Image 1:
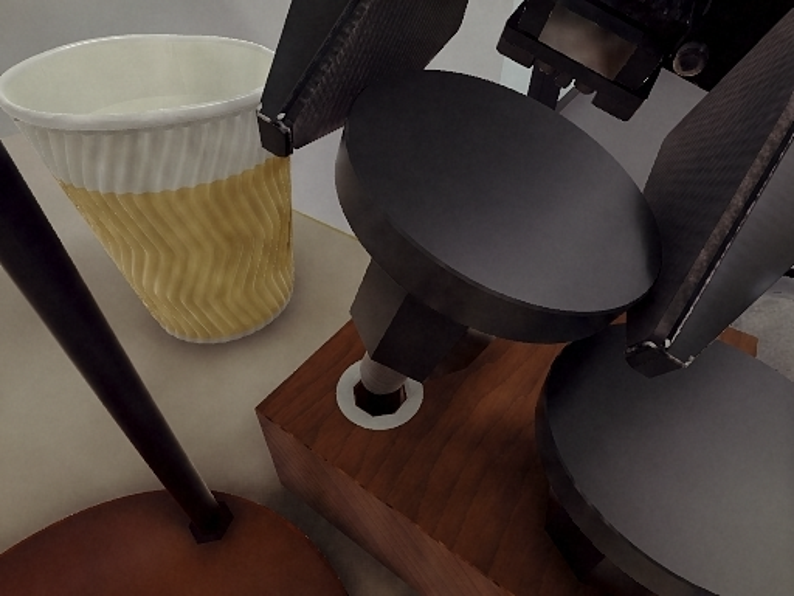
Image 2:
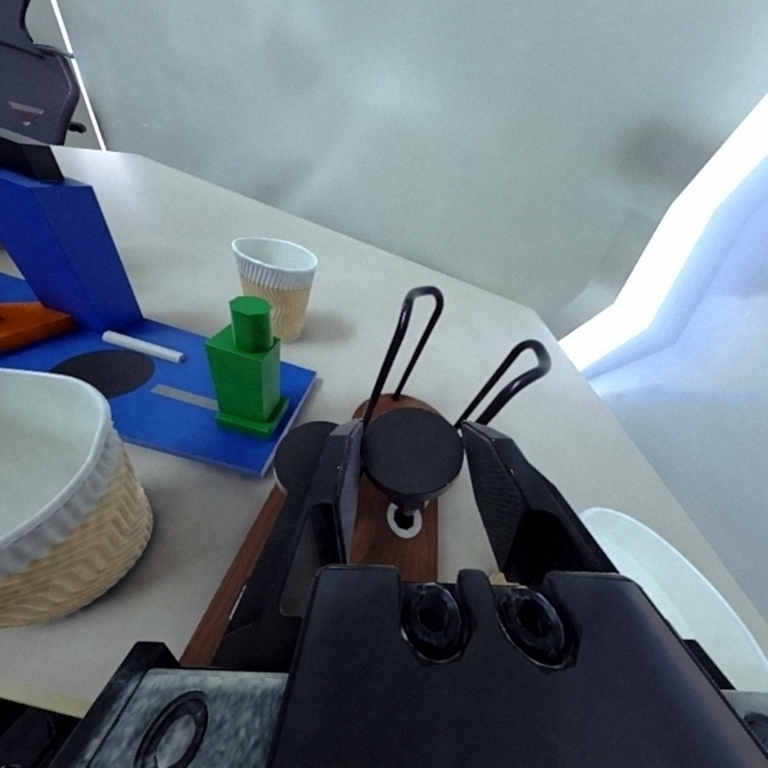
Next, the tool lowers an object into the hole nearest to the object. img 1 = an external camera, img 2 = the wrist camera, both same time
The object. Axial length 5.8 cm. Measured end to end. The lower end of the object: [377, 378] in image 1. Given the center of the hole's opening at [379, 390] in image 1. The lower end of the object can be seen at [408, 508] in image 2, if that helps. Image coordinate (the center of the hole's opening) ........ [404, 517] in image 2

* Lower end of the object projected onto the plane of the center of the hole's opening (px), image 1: [377, 396]
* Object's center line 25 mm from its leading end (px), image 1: [417, 318]
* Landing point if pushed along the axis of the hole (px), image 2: [403, 513]

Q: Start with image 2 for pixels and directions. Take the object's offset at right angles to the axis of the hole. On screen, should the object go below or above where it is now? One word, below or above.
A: below

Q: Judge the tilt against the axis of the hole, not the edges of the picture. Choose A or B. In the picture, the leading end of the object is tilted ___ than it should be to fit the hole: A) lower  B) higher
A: A
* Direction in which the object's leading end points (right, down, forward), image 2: [0.04, 0.77, 0.64]

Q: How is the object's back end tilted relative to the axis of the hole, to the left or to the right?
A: Left
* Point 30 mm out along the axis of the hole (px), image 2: [426, 494]
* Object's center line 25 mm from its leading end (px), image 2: [409, 485]
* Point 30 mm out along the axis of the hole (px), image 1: [379, 295]
